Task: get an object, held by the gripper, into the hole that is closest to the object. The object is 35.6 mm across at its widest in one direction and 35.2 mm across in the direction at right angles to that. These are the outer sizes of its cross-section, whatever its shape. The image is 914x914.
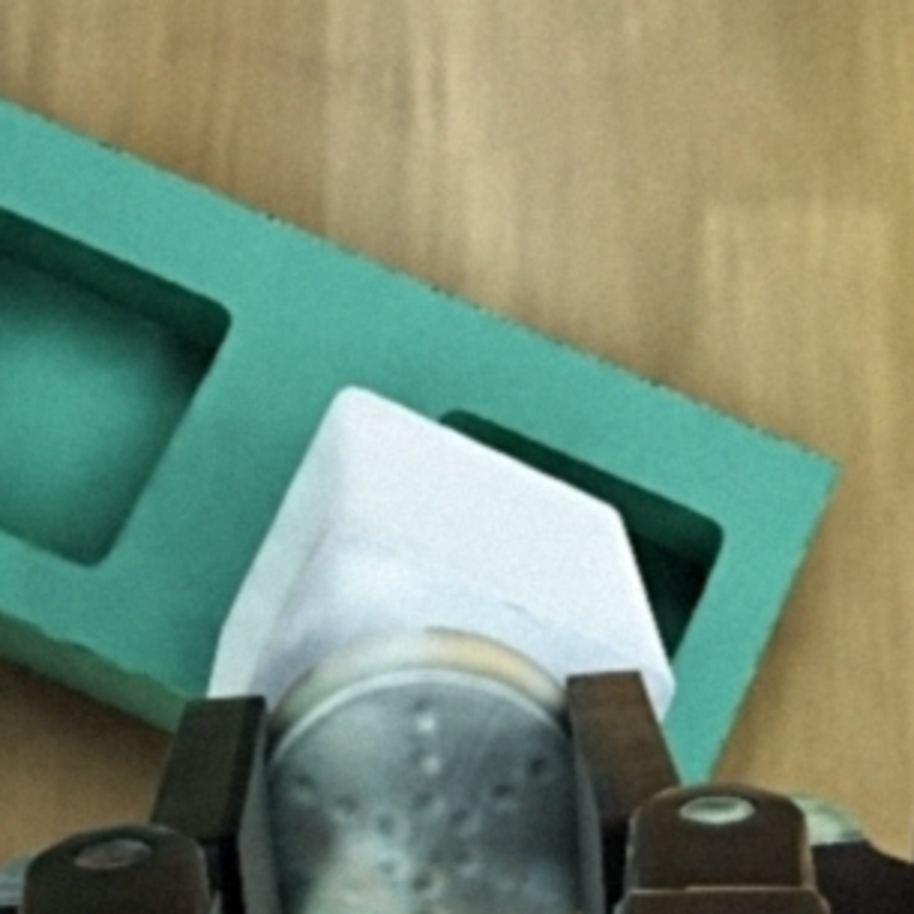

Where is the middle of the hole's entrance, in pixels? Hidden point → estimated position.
(526, 597)

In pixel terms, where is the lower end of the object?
(419, 577)

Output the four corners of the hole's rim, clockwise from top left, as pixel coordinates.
(446, 401), (732, 526), (610, 802), (312, 670)

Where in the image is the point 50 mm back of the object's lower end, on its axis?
(425, 761)

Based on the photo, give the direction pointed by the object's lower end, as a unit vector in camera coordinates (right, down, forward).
[-0.07, -0.37, 0.93]

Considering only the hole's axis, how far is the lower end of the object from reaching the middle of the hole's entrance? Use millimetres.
15.1 mm

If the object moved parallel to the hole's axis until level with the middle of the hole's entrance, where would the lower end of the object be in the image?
(418, 617)

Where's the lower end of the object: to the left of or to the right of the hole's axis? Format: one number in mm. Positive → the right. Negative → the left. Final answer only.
-12.7

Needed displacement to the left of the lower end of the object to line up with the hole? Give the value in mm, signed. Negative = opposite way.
-12.7

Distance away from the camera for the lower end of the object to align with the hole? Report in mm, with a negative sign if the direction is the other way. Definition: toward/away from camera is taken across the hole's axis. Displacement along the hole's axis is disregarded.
4.1

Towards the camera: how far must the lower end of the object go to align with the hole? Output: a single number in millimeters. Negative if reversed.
-4.1

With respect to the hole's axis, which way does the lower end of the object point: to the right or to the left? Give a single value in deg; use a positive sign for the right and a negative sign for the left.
-4

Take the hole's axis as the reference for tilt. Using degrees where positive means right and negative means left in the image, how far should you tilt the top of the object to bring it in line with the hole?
-4°

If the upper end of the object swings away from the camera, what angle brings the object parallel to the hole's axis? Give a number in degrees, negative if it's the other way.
38

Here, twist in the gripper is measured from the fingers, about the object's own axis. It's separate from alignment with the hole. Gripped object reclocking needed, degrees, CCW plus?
+30°

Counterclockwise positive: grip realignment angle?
+30°
